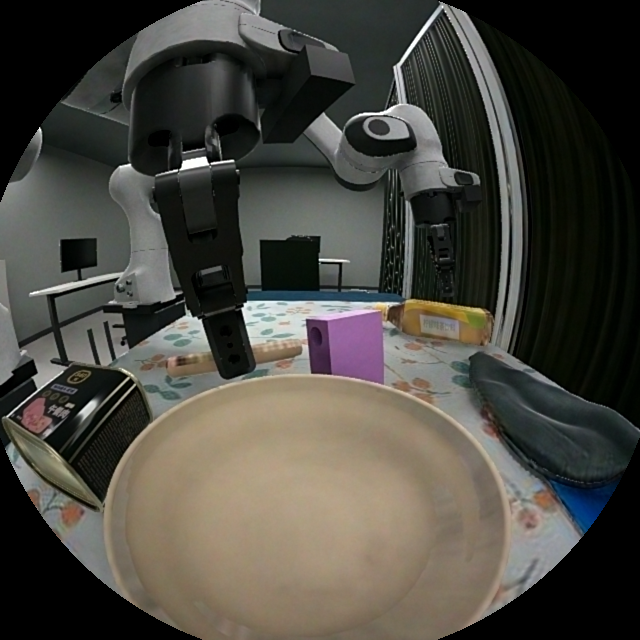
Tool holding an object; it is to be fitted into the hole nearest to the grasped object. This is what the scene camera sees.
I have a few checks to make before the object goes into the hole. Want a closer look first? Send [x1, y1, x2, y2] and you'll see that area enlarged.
[210, 280, 330, 400]
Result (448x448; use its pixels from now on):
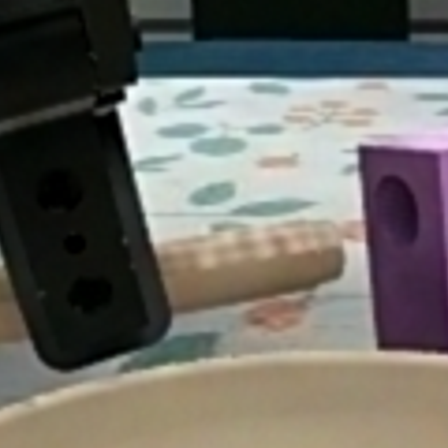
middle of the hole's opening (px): [395, 212]
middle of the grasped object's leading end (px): [336, 248]
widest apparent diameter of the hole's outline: 77 px
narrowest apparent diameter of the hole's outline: 42 px
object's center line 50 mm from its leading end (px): [51, 298]
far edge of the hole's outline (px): [375, 217]
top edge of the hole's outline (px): [387, 174]
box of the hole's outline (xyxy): [374, 174, 419, 250]
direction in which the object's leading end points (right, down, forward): [0.90, -0.13, 0.43]
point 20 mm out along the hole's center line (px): [295, 234]
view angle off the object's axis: 71°
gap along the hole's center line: 9.0 mm
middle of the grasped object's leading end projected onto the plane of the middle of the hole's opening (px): [378, 238]
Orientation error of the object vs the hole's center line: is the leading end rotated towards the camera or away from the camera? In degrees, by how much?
towards, 10°
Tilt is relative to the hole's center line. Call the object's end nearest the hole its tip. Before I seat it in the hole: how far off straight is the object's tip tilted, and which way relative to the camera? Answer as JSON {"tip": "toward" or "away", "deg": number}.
{"tip": "toward", "deg": 10}
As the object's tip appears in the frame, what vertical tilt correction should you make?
Tip tilted up
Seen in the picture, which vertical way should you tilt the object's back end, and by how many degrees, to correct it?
Down, 2°
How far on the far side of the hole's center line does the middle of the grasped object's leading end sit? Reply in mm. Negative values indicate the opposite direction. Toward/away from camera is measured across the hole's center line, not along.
7.6
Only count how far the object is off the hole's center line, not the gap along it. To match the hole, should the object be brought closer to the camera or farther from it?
Closer
